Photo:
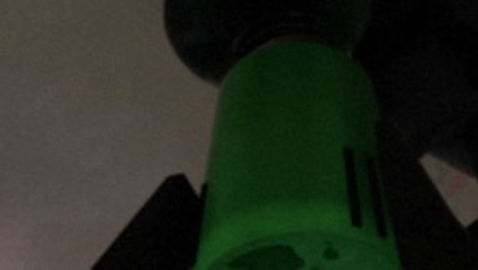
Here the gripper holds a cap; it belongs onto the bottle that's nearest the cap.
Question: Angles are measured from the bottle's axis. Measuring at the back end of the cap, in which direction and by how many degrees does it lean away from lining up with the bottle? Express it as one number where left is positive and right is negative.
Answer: +9.9°

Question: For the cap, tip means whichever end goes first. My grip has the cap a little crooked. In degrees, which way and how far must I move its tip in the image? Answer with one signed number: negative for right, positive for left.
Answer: 9.9°

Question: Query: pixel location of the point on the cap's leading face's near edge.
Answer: (280, 42)

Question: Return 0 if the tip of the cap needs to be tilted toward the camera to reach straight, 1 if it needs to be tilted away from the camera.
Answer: 0

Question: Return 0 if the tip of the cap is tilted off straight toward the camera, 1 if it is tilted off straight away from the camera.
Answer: 1

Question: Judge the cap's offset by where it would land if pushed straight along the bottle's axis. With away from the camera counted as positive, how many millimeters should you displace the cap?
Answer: 1.6 mm

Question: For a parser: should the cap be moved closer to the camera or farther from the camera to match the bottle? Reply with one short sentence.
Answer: It should be moved farther from the camera.

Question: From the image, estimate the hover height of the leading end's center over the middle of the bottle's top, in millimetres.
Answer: 10.9

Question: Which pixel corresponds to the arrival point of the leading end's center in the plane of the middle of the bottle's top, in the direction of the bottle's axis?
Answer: (287, 72)
